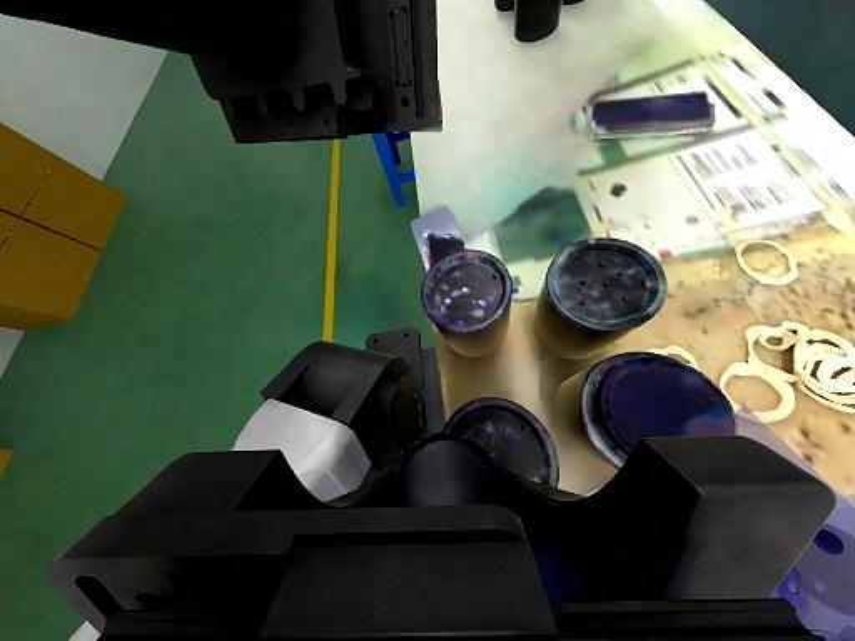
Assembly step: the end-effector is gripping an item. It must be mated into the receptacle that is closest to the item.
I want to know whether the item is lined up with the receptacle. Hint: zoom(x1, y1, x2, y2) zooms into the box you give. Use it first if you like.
zoom(240, 300, 580, 640)
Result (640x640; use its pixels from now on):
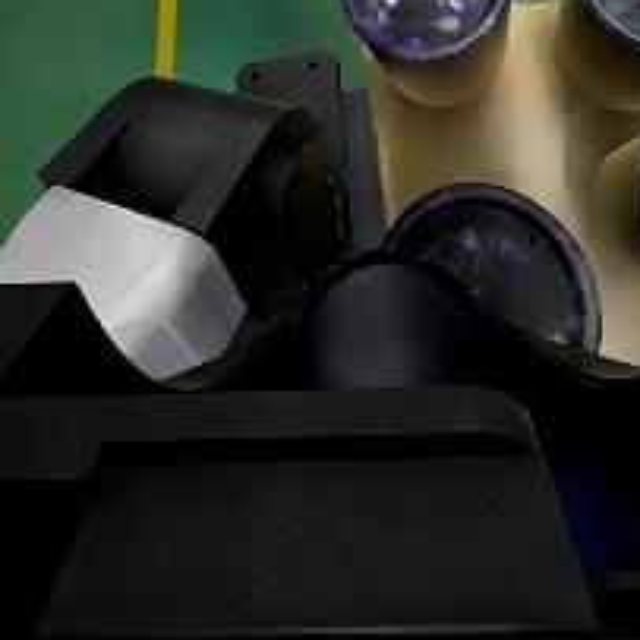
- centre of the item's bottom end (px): (390, 351)
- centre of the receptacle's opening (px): (479, 298)
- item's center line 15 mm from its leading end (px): (392, 364)
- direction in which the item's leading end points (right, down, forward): [0.04, 0.37, 0.93]
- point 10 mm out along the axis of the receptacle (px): (479, 303)
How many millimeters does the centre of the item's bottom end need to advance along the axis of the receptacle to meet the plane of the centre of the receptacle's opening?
Can't tell exactly when looking along the axis: probably 7 to 26 mm. A side view would help.
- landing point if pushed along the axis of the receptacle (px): (396, 343)
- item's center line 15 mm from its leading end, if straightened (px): (380, 365)
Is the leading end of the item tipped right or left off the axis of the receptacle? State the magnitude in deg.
left, 13 degrees
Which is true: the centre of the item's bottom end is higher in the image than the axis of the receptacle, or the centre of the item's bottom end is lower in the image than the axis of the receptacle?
lower
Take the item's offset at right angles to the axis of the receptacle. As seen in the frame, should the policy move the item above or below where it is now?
Above
